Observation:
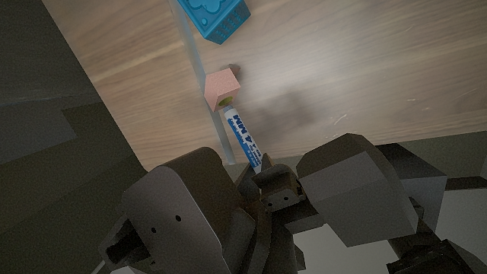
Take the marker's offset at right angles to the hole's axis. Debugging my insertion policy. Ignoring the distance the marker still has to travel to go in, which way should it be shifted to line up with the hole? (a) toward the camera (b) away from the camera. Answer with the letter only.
a
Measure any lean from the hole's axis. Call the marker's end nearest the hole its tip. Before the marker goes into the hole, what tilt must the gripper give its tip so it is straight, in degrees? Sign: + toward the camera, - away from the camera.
+5°
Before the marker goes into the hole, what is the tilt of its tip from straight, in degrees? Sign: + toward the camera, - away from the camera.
-5°
